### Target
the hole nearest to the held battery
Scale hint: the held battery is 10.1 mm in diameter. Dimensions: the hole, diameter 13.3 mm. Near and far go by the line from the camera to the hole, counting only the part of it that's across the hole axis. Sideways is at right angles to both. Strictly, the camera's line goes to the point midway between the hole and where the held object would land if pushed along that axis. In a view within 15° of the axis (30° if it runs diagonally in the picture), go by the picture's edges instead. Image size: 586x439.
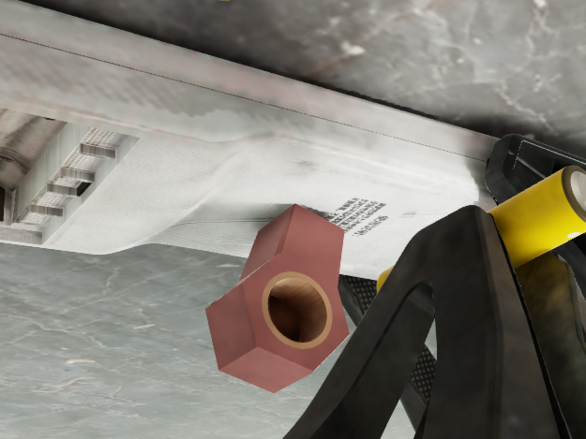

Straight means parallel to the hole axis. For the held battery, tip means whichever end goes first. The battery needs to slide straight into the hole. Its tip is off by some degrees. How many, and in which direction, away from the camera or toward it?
7 degrees, toward the camera.
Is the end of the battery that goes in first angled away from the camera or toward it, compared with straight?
toward
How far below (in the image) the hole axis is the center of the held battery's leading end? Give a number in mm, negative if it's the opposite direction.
+7.2
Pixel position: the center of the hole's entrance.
(297, 309)
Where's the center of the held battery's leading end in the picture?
(392, 298)
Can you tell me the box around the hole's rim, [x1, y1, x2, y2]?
[267, 277, 326, 342]
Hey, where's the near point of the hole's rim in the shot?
(273, 323)
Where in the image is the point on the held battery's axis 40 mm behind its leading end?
(571, 201)
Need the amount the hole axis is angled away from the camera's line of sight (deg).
37°
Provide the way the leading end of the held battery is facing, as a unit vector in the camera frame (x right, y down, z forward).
[-0.71, 0.42, 0.56]
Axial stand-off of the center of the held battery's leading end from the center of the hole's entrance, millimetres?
25.4 mm
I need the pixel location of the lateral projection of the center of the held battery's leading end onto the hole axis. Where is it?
(373, 262)
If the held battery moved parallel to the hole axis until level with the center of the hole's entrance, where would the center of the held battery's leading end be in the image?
(315, 342)
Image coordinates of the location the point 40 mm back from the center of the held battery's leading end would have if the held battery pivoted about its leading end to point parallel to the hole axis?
(553, 208)
